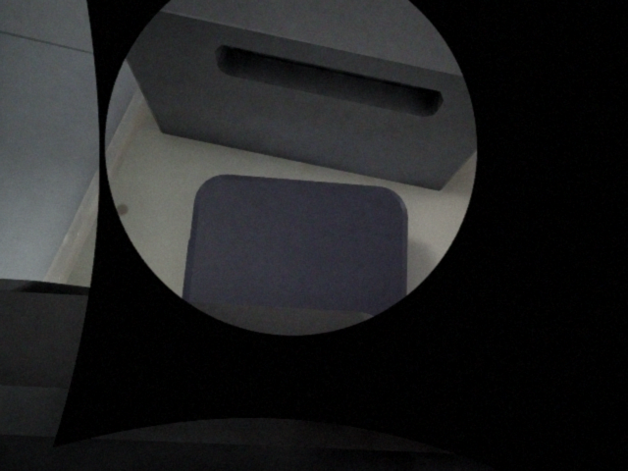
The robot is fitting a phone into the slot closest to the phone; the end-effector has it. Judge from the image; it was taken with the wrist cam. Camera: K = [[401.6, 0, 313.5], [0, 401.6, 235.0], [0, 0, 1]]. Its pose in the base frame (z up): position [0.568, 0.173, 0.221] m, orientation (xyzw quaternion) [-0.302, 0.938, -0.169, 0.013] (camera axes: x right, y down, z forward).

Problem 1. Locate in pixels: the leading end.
(303, 181)
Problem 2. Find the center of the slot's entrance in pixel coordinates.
(328, 82)
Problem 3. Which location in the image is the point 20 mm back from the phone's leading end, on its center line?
(300, 240)
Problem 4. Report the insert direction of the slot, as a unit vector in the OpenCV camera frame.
[0.18, -0.92, 0.33]
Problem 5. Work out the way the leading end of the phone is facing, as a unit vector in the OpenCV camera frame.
[0.05, -0.98, 0.17]
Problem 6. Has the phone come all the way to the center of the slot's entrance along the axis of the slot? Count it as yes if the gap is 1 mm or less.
No
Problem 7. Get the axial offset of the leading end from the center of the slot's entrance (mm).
28.7
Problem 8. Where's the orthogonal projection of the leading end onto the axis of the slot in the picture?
(312, 159)
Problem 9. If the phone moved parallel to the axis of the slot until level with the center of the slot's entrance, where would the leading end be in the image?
(318, 111)
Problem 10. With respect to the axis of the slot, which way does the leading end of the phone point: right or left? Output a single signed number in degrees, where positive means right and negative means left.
-8
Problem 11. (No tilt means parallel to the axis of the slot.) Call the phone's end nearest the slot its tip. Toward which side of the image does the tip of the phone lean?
Left
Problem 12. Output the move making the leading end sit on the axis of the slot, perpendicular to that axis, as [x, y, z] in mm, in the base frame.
[-1.7, -0.8, 15.7]
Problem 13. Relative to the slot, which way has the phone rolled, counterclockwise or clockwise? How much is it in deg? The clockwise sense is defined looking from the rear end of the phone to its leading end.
0°
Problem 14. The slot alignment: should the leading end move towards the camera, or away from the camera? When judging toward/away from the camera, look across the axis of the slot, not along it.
Towards
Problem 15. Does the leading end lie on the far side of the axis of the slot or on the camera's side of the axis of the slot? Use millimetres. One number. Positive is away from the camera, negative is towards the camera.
15.8
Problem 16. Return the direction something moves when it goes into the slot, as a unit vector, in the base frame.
[0.41, -0.91, 0.00]
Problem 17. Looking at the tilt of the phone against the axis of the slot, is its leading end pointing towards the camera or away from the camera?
Towards
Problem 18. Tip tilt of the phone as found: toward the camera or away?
As found, the tip is tilted 9° toward the camera.
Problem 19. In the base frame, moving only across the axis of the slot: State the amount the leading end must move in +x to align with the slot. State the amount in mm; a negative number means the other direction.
-1.7
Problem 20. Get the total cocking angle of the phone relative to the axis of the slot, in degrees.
12
